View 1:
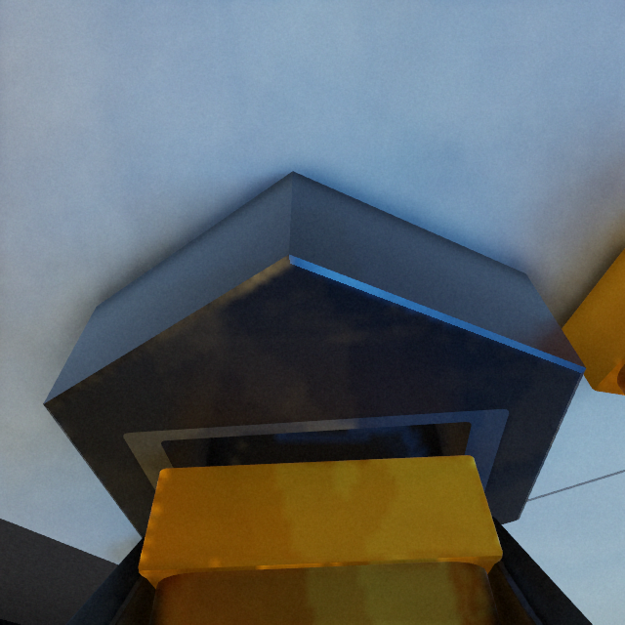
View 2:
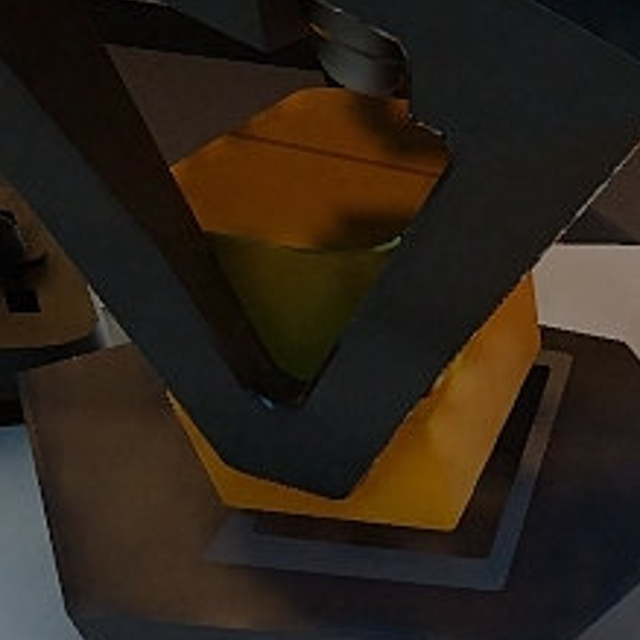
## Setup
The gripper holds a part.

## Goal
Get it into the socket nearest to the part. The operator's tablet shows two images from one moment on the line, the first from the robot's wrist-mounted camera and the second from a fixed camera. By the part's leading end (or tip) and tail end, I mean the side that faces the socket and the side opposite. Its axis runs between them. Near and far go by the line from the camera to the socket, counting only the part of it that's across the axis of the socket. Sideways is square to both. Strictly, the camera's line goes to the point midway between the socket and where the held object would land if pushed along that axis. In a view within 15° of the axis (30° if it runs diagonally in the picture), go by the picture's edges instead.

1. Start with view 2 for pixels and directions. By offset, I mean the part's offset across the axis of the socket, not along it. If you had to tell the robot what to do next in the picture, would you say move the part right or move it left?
I'd say move it right.

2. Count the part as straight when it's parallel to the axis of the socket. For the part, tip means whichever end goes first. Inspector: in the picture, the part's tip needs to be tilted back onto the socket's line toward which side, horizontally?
Left

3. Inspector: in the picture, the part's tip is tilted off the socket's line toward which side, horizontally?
Right

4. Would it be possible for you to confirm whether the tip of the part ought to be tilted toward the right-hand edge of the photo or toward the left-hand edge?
It ought to be tilted toward the left-hand edge.

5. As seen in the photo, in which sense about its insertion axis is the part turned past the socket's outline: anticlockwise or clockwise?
clockwise

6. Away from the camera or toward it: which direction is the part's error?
Away from the camera.

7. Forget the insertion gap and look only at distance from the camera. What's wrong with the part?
Too far from the camera.

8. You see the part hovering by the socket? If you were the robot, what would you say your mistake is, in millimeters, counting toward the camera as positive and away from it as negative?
-1.2 mm
